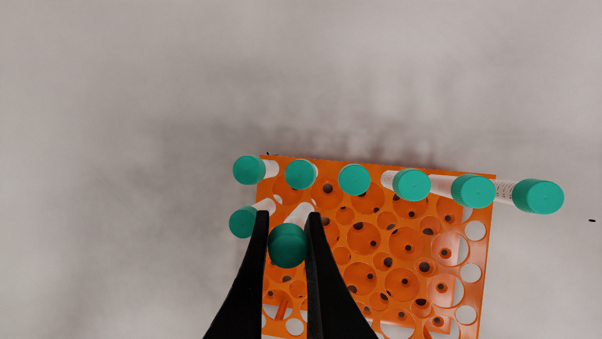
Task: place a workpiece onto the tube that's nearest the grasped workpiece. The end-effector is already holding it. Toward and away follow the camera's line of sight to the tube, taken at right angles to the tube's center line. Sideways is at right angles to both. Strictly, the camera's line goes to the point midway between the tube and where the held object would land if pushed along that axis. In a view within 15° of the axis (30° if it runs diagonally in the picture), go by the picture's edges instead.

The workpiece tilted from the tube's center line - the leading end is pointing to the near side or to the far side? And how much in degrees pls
2 degrees to the near side
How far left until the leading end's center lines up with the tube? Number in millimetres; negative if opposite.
0.3
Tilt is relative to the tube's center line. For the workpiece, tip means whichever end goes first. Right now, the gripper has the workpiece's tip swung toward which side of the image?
Left
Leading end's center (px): [287, 240]
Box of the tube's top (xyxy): [282, 215, 306, 239]
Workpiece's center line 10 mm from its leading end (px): [288, 250]
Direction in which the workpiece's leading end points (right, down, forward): [-0.10, -0.19, 0.98]
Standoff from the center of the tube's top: 28.4 mm
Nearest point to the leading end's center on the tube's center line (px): [286, 240]
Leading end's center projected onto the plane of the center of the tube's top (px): [295, 227]
